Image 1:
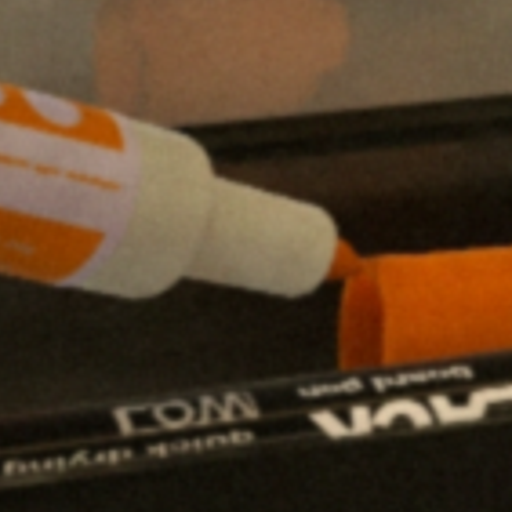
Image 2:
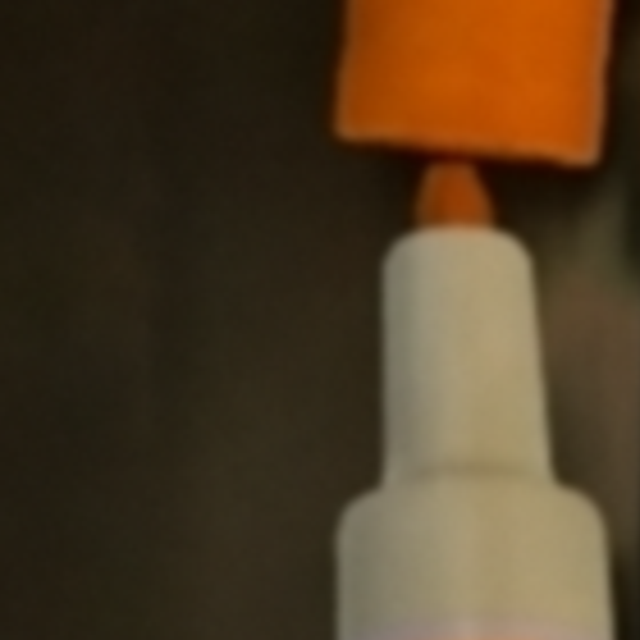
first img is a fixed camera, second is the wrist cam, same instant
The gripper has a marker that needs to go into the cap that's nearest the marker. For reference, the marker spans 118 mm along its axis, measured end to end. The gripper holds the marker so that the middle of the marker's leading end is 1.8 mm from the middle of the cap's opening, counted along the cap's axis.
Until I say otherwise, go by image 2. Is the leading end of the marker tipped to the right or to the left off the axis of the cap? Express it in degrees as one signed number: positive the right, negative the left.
-7.6
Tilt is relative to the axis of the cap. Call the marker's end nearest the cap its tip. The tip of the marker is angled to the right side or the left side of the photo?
It is angled to the left side.
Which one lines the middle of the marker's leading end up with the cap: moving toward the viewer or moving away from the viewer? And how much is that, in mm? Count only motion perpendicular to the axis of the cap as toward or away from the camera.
9 mm away
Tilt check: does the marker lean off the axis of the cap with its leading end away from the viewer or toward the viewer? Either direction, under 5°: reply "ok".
Away
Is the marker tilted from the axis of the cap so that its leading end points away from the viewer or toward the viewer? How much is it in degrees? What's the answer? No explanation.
25.0° away
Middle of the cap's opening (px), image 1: (363, 344)
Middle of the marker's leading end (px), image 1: (358, 266)
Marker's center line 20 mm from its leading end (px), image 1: (206, 215)
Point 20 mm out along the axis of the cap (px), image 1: (176, 349)
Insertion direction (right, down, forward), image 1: [0.95, 0.01, 0.33]
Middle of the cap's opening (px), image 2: (465, 148)
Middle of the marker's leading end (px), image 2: (450, 167)
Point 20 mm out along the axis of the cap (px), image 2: (439, 426)
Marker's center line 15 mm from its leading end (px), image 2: (462, 372)
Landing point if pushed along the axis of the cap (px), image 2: (453, 141)
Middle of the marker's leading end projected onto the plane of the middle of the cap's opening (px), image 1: (374, 265)
